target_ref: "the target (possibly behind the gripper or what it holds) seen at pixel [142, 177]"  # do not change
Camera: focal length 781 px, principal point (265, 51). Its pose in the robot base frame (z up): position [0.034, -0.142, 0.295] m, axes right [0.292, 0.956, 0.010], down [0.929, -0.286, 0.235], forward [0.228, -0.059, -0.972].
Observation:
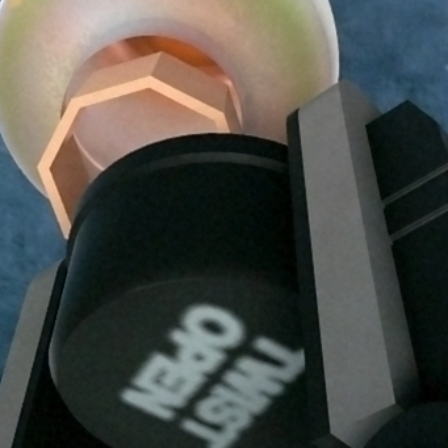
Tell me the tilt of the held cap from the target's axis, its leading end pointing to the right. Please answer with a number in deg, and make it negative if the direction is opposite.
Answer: -4

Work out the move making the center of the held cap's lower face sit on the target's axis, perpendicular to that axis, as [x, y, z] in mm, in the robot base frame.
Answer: [-4.6, -10.1, 0.0]

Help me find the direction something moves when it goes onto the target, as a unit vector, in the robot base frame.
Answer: [0.00, 0.00, -1.00]

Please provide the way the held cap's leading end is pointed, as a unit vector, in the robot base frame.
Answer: [-0.31, 0.10, -0.95]

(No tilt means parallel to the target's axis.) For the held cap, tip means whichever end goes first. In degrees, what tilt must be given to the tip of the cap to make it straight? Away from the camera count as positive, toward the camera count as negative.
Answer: +19°

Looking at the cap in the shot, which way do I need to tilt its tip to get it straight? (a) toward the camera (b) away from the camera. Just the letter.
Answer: b

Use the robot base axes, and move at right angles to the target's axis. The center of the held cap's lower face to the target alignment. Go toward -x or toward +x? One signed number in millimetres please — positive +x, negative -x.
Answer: -4.6

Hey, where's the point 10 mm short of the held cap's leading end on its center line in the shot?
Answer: (216, 324)

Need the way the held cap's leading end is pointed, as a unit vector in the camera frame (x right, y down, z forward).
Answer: [0.00, -0.54, 0.84]

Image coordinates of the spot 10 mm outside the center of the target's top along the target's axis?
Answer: (130, 210)

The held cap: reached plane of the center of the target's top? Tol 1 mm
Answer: No

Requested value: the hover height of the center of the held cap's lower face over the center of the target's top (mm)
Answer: 16.9 mm

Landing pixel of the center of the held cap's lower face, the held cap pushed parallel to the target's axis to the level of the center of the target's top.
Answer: (226, 187)
